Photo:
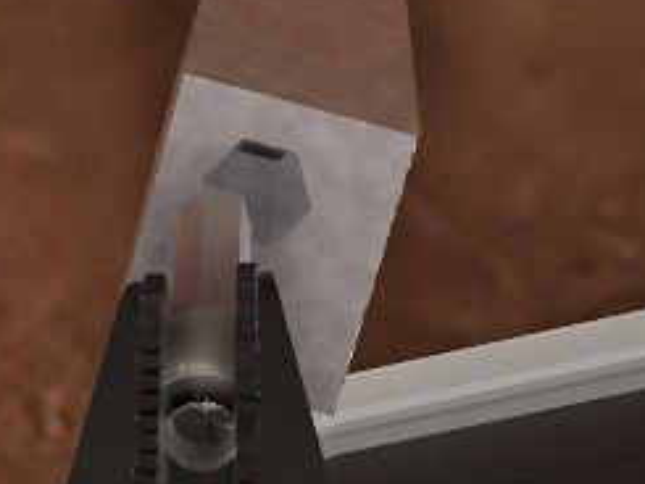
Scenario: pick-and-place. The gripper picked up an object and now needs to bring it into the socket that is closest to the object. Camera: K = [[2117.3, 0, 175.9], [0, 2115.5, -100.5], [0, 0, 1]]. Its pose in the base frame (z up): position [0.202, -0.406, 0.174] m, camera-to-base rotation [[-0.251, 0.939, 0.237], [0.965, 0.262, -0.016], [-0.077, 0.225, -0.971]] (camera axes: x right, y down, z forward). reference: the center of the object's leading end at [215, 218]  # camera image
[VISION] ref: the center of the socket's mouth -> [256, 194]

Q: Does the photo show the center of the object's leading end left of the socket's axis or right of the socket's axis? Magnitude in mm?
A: left, 2 mm
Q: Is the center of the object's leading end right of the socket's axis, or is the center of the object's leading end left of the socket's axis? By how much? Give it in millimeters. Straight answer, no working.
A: left, 2 mm
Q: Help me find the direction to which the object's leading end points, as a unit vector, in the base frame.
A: [-0.01, -0.04, -1.00]
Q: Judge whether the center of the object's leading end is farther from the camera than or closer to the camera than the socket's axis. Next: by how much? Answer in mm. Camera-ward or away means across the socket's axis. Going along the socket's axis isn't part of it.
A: closer, 1 mm
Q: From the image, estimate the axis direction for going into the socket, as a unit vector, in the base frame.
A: [0.00, 0.00, -1.00]
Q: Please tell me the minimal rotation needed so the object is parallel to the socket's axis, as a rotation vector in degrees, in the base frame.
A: [2, 0, 0]
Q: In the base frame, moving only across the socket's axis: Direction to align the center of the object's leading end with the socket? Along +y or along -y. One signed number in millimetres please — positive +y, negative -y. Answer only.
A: 2
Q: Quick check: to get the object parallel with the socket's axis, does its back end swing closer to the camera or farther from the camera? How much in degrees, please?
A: closer, 1°
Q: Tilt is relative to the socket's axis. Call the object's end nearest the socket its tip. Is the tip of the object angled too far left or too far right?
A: Too far left
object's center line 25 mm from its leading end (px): [204, 406]
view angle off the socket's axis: 21°
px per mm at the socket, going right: 15.2
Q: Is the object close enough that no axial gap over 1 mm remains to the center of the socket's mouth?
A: no
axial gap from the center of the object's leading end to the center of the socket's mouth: 7 mm
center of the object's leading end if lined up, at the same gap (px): [252, 232]
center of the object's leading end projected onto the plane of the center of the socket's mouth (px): [221, 181]
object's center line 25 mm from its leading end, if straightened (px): [187, 398]
